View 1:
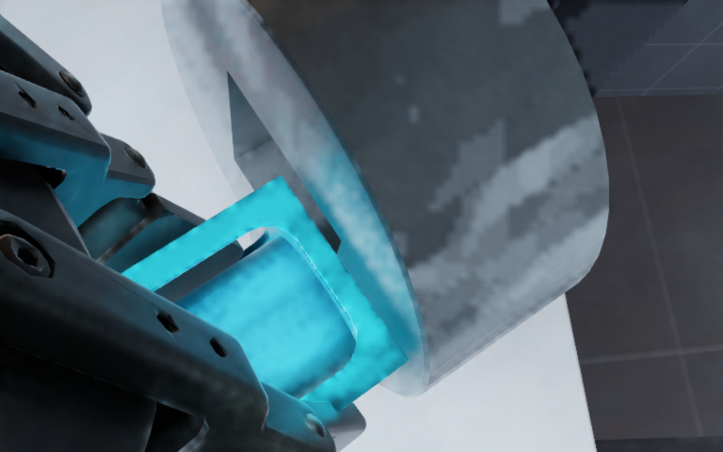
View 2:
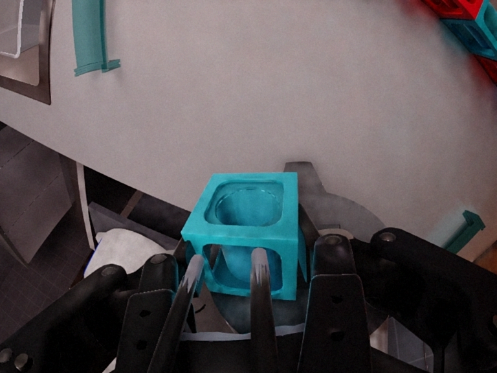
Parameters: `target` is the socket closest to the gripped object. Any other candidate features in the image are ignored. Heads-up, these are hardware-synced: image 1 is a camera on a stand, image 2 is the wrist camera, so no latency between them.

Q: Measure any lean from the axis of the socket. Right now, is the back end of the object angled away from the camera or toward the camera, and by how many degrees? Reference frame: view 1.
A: Away from the camera, 4 degrees

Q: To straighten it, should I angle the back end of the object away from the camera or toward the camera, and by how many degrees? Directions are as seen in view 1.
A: Toward the camera, 4 degrees

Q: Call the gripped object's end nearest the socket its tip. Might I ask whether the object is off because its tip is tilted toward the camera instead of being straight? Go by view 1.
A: Yes

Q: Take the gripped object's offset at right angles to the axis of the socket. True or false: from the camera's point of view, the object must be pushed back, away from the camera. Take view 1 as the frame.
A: True

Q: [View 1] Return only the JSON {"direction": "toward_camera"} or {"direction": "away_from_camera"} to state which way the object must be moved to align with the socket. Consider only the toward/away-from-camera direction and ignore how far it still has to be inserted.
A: {"direction": "away_from_camera"}

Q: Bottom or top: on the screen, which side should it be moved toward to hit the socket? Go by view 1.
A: top

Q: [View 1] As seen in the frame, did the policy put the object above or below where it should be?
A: Below

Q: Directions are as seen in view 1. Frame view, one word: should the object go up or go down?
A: up

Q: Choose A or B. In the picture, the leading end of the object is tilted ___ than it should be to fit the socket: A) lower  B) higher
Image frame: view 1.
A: B

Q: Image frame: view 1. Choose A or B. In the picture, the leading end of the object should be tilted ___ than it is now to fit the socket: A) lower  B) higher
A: A
